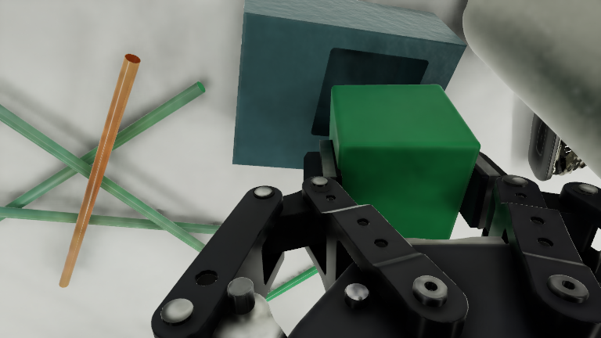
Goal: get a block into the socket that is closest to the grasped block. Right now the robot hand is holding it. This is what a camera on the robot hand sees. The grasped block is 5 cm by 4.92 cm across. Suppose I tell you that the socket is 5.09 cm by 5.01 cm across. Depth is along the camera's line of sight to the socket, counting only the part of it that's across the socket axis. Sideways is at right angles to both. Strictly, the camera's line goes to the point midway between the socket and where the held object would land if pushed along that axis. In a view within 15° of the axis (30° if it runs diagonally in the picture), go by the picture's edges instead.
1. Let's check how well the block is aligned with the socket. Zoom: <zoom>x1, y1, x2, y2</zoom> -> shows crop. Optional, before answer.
<zoom>220, 0, 520, 300</zoom>
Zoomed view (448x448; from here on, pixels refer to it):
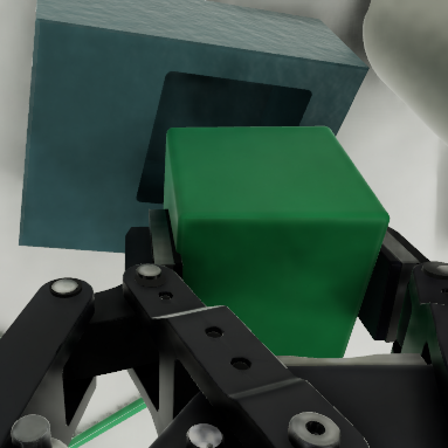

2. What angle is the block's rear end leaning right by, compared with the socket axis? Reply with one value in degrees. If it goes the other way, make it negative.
-3

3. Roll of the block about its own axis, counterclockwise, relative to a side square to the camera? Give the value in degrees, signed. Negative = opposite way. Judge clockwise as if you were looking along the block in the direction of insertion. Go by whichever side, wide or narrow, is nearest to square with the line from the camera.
-21

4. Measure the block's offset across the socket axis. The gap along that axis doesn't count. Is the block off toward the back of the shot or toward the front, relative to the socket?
Toward the back

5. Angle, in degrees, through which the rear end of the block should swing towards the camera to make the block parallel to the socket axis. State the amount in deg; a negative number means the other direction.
-7

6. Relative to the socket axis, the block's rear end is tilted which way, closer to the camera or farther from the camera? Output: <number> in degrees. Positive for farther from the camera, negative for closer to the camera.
-7

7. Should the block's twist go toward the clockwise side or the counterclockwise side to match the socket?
clockwise

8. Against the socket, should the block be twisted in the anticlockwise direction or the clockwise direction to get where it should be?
clockwise

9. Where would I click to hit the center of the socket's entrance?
(219, 149)

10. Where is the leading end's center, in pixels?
(238, 195)

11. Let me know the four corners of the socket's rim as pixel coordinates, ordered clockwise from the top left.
(166, 70), (314, 90), (261, 213), (135, 201)

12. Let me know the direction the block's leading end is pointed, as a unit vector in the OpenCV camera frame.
[0.01, -0.61, 0.79]

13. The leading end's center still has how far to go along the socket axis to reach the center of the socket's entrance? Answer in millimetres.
20.6 mm

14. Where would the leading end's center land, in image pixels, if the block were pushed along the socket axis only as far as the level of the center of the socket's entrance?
(224, 161)

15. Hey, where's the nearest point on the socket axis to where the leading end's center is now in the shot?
(233, 183)

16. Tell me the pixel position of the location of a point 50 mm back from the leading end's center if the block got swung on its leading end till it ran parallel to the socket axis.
(286, 308)
